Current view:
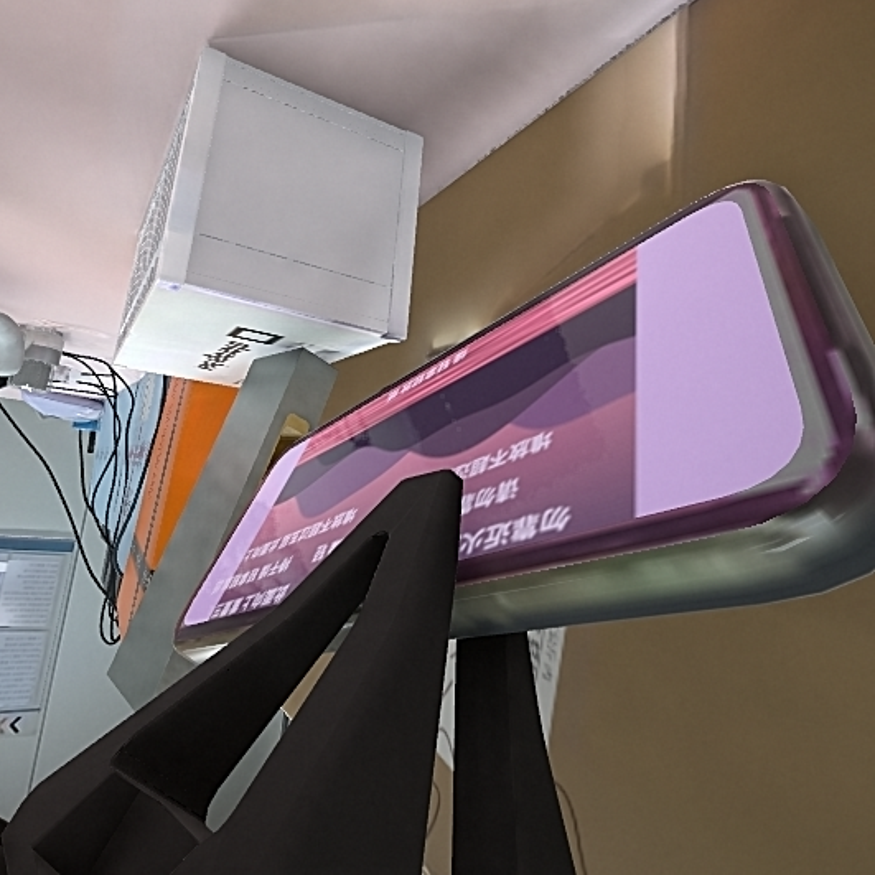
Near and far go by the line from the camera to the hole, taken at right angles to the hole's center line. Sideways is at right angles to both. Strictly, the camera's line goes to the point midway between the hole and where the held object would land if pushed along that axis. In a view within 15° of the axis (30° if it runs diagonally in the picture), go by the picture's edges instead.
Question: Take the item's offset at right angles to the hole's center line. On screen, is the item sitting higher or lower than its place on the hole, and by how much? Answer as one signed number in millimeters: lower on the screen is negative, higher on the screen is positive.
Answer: -12 mm
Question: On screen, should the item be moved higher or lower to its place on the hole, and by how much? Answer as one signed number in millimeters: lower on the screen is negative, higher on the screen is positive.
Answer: +12 mm
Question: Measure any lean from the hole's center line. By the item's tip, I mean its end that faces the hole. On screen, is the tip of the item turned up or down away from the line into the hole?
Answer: down
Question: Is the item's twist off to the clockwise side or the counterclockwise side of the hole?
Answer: clockwise
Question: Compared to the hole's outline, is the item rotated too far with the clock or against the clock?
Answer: with
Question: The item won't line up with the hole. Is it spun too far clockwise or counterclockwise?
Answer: It's spun 16° too far clockwise.
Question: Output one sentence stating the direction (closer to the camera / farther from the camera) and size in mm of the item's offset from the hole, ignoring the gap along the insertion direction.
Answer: The item is 28 mm closer to the camera.
